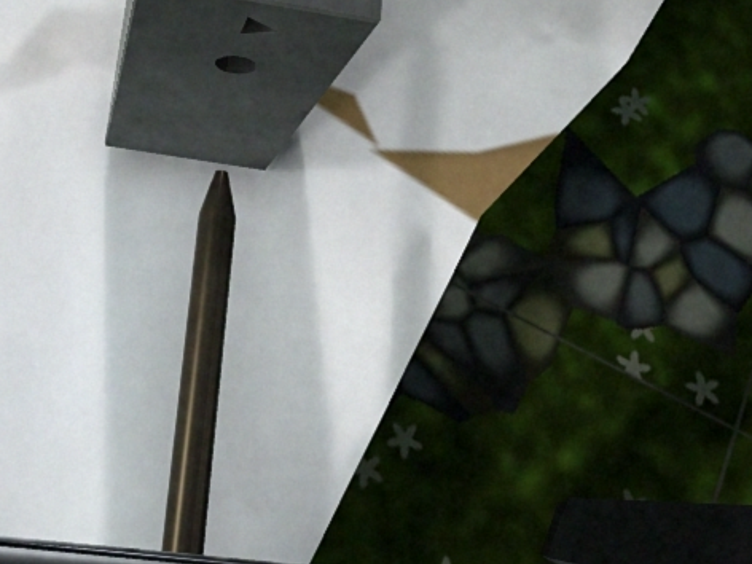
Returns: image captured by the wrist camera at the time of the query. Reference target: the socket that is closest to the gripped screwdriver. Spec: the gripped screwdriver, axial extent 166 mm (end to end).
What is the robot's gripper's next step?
Tilt the gripped screwdriver's back end 3° nearer to the camera, pivoting on its leading end. Move the gripped screwdriver 0.5 mm to the right and 2.2 mm nearer to the camera. Then push it straight in.
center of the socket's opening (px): (235, 65)
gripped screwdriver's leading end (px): (221, 171)
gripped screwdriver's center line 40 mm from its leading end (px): (193, 449)
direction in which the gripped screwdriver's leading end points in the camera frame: [0.11, -0.95, 0.30]
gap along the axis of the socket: 16.9 mm
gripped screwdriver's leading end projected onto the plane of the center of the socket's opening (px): (232, 70)
